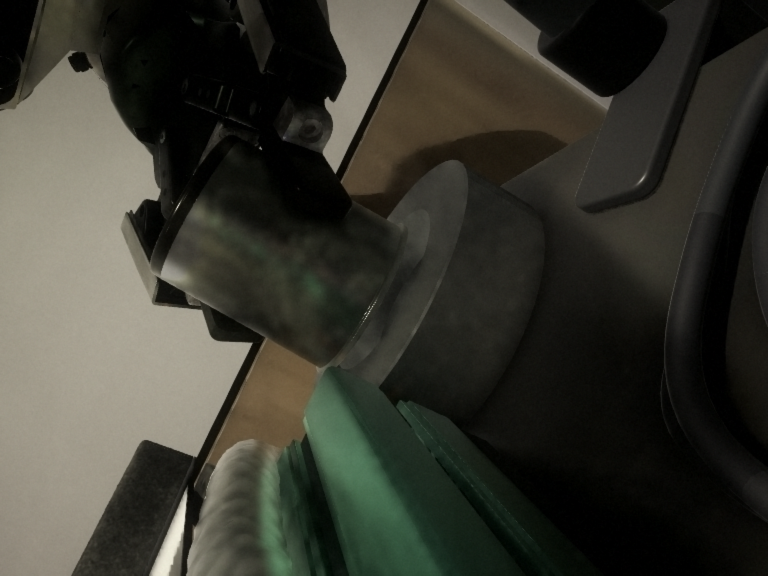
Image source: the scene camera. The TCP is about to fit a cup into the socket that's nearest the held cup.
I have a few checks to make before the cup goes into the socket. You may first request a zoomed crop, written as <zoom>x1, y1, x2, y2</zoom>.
<zoom>60, 70, 510, 520</zoom>
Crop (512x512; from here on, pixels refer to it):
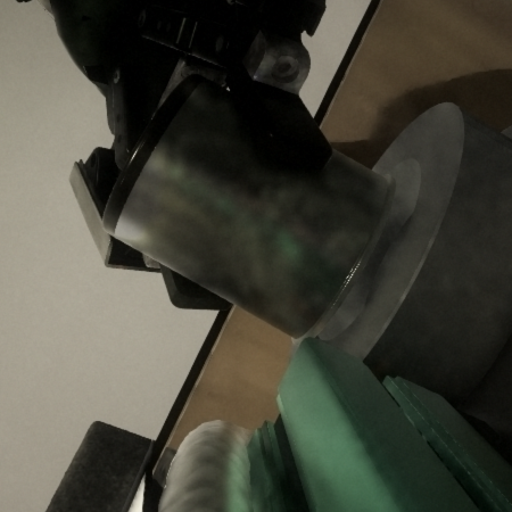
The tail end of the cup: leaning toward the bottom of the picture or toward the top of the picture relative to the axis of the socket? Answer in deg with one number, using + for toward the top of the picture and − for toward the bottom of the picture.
3
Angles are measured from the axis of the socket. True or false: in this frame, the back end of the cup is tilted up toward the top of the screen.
True
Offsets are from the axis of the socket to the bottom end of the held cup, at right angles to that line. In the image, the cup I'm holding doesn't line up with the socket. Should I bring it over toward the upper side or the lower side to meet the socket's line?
upper
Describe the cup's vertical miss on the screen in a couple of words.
Too far down
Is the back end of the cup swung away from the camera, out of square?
Yes
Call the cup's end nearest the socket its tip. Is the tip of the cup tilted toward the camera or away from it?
toward
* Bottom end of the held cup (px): (345, 260)
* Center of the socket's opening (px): (364, 247)
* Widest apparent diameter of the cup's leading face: 194 px
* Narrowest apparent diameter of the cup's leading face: 38 px
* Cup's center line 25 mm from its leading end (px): (279, 222)
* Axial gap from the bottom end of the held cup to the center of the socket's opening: 3.6 mm
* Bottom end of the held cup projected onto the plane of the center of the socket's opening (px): (354, 265)
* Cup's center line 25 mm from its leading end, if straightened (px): (277, 226)
